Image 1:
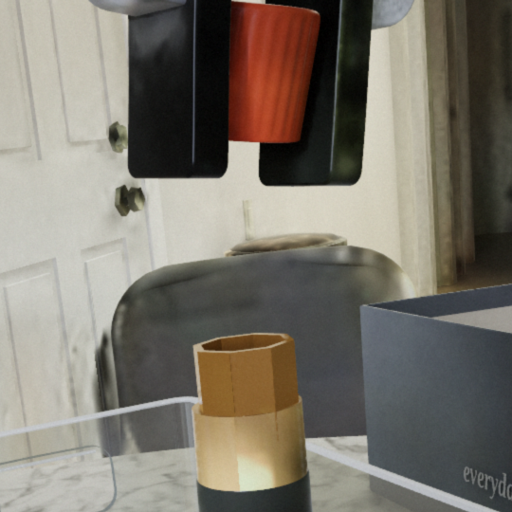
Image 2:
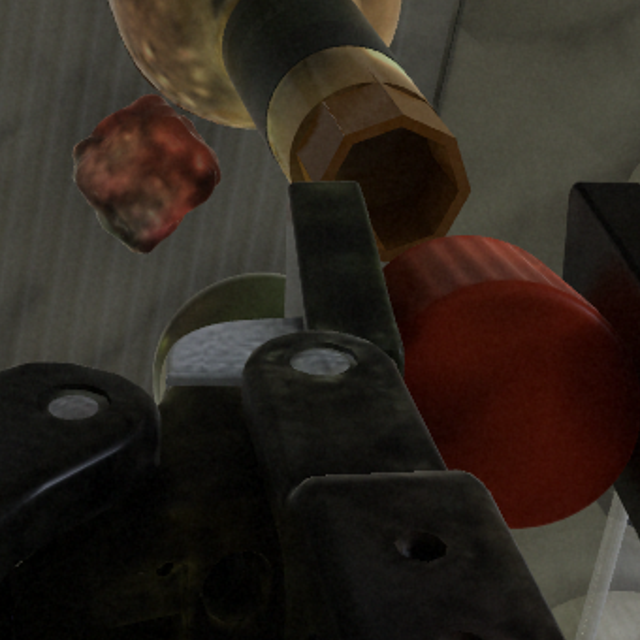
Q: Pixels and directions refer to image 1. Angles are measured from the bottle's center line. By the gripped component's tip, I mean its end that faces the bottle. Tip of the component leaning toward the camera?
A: No

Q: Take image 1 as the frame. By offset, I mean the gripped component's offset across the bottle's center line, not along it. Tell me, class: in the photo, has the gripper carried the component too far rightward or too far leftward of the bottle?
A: It has carried it too far rightward.

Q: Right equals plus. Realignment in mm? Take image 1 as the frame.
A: -1 mm

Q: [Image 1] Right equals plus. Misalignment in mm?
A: 1 mm

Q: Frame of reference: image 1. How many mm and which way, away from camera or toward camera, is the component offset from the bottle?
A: 2 mm away from the camera.

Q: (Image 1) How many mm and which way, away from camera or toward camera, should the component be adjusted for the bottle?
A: 2 mm toward the camera.

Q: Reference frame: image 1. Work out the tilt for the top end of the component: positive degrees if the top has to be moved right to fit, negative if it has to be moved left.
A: -11°
